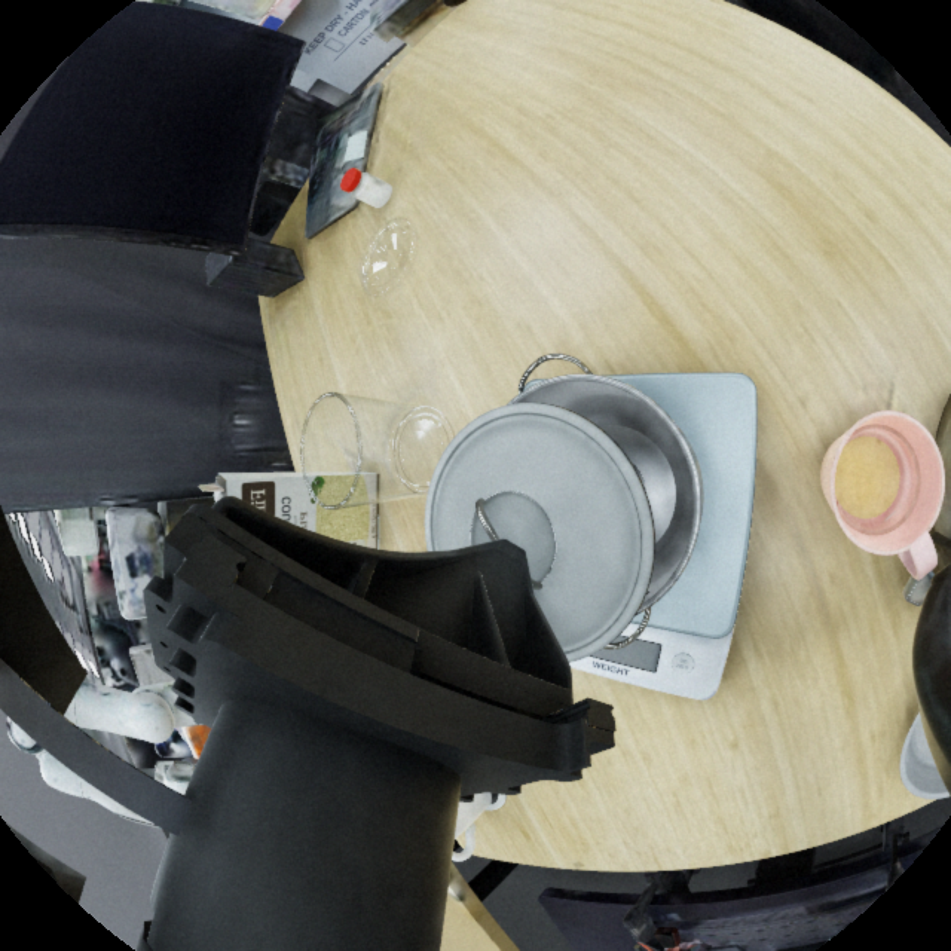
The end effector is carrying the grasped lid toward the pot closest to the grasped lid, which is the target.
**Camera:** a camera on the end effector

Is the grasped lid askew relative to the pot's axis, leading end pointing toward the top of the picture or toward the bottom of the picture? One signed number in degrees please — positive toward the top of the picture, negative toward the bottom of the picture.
-1
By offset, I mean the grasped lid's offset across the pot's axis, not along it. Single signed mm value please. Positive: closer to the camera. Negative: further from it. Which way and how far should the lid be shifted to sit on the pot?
19.3
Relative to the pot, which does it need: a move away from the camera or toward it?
toward
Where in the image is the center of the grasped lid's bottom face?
(524, 538)
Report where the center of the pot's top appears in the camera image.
(570, 503)
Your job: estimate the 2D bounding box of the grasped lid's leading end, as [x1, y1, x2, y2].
[430, 403, 655, 661]
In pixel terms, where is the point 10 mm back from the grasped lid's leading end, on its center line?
(512, 541)
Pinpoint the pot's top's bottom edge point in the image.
(604, 626)
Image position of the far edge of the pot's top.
(473, 533)
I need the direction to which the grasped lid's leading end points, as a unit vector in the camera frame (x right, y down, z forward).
[0.63, -0.04, 0.78]
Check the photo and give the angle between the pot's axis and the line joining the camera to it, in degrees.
25 degrees
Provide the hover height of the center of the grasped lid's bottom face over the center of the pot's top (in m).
0.0164 m
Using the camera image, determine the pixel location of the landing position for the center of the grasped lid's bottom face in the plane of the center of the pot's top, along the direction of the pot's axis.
(541, 532)
